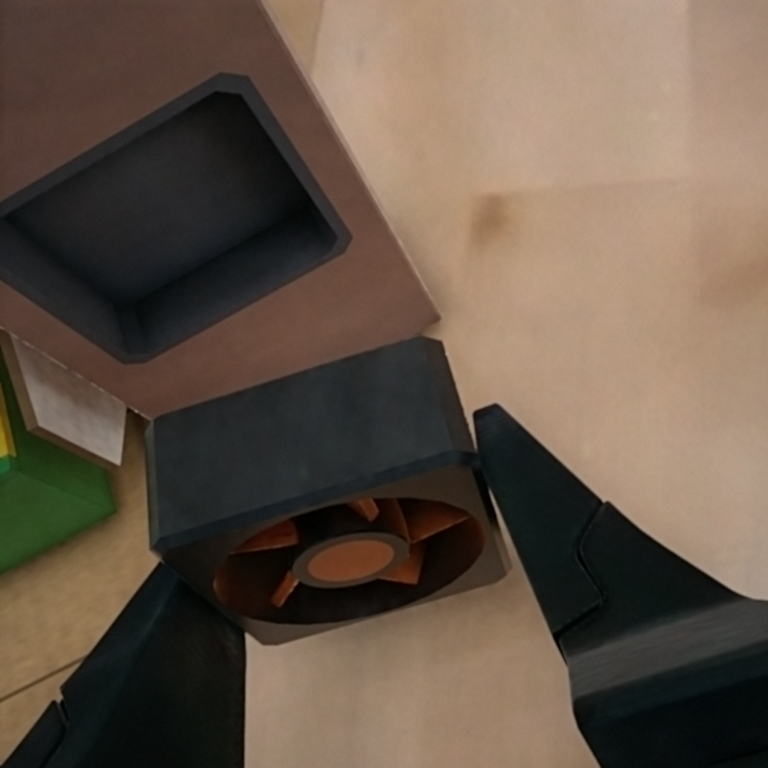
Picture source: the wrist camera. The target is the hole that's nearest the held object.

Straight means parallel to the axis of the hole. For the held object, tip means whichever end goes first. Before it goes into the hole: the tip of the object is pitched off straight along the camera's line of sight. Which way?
Away from the lens
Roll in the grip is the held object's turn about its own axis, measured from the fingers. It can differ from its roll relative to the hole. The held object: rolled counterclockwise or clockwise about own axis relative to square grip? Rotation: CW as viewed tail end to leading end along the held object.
clockwise
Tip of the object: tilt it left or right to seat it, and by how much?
Left by 10°
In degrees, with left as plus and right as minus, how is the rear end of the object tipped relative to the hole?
+10°
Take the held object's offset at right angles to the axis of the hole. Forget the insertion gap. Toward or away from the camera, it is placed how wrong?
Too far away from the camera
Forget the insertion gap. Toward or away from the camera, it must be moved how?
Toward the camera
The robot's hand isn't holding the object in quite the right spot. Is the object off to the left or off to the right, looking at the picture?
It's off to the right.
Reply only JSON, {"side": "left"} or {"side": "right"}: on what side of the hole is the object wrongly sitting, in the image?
{"side": "right"}
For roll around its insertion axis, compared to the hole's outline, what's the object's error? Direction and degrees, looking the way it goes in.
Clockwise 7°
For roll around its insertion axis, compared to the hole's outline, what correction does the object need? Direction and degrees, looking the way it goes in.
Counterclockwise 7°
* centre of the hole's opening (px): (176, 242)
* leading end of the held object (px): (329, 446)
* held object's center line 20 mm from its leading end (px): (352, 568)
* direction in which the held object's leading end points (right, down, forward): [-0.20, -0.79, 0.58]
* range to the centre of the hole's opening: 14.5 cm
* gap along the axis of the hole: 38.1 mm
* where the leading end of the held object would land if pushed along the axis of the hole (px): (252, 259)
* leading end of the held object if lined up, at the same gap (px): (248, 443)
